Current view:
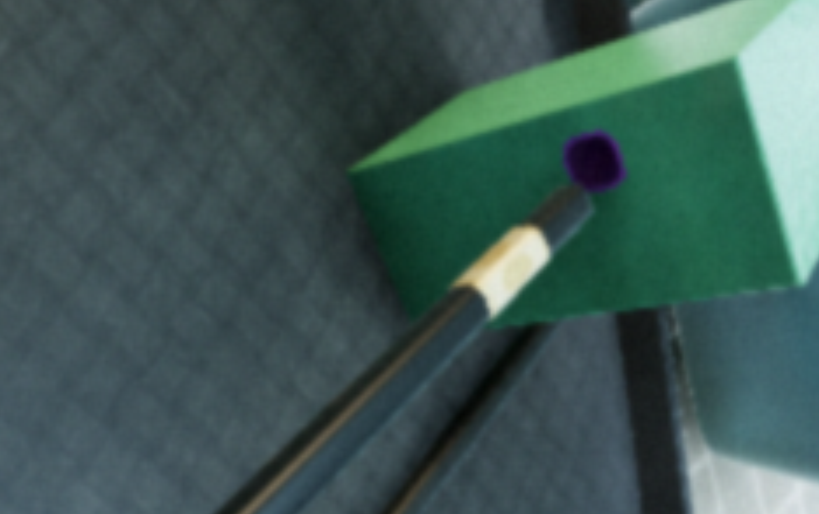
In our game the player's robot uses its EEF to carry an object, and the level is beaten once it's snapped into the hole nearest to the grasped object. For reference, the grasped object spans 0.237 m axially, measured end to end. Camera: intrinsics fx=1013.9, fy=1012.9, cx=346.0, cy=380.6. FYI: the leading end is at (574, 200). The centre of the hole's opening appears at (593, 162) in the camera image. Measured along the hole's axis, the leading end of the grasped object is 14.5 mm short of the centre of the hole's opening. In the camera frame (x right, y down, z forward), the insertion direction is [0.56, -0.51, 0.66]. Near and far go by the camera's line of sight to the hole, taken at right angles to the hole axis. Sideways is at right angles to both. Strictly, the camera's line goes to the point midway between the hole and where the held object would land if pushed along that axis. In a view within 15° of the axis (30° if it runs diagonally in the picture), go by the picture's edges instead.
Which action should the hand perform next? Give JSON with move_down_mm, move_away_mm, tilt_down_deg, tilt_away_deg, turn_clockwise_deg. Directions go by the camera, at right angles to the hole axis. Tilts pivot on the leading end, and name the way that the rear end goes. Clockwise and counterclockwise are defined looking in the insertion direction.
{"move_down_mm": -2.8, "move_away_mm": 0.5, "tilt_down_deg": -1, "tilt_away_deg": -5, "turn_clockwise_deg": 0}
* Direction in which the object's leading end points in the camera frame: [0.59, -0.56, 0.58]
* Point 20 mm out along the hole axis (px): (549, 203)
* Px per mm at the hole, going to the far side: 4.6
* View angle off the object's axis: 38°
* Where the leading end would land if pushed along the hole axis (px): (604, 171)
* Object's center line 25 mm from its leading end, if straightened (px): (513, 259)
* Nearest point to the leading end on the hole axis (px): (562, 191)
